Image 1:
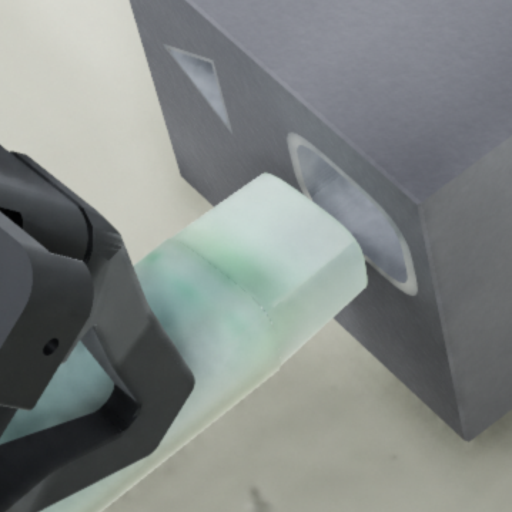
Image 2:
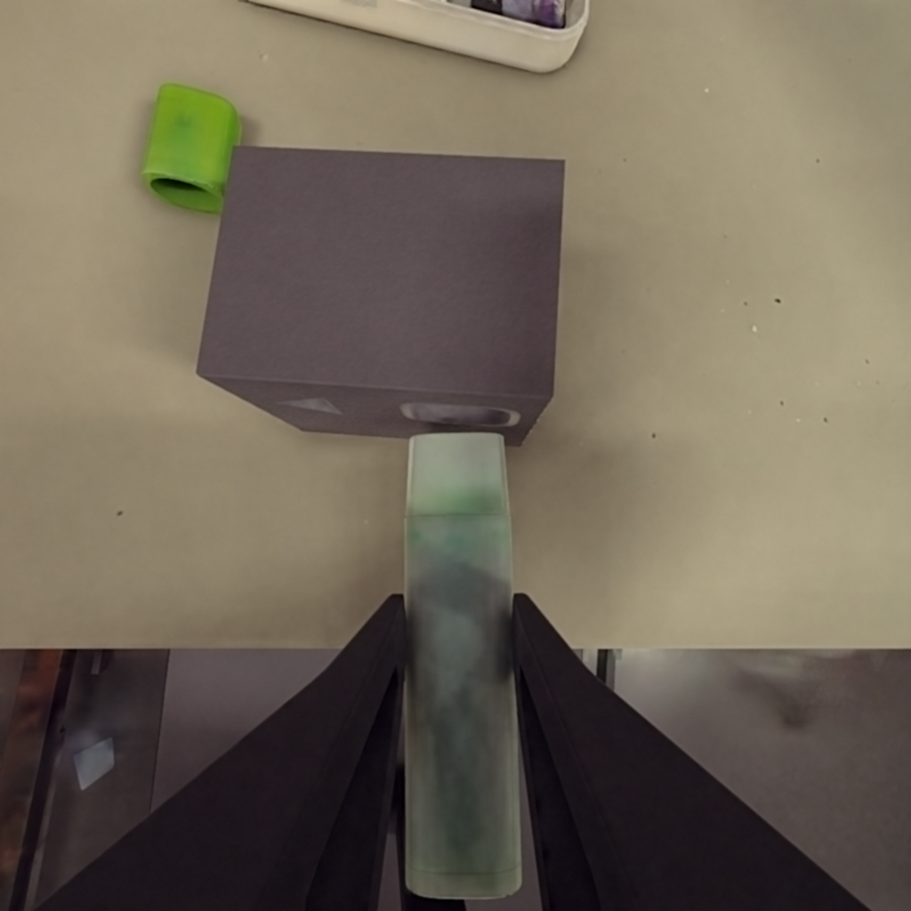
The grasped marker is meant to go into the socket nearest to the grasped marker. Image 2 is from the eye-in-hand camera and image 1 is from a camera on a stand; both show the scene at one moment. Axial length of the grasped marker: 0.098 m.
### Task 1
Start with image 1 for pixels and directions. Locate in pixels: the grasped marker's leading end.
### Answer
(313, 230)
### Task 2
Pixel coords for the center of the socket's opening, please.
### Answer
(351, 214)
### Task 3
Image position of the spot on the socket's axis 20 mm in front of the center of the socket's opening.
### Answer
(256, 284)
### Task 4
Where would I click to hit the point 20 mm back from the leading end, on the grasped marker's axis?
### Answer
(223, 303)
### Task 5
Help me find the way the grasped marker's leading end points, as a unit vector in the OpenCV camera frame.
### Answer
[0.72, -0.58, 0.37]
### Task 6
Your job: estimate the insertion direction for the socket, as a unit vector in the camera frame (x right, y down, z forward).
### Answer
[0.78, -0.57, 0.27]
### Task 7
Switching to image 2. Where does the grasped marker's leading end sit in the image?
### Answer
(456, 440)
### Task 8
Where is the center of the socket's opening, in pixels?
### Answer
(460, 415)
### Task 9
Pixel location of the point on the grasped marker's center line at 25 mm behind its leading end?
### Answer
(458, 536)
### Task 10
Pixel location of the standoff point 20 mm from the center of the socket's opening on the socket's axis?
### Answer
(454, 489)
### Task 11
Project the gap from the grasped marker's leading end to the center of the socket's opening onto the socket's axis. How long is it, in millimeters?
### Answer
7.3 mm
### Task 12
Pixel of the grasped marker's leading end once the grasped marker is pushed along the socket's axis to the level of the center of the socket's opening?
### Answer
(458, 413)
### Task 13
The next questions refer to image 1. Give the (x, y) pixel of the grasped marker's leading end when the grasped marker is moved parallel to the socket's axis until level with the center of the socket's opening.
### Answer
(348, 204)
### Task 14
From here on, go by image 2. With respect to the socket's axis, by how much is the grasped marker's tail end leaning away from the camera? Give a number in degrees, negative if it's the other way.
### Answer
-3.9
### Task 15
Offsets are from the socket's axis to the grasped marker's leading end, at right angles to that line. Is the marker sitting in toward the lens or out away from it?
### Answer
in
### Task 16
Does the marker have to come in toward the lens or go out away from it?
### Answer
out
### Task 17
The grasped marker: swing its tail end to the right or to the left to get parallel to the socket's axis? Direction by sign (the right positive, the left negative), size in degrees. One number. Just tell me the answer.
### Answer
-5.3
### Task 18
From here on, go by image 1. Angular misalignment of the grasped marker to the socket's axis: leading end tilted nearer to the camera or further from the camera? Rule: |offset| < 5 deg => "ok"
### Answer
further
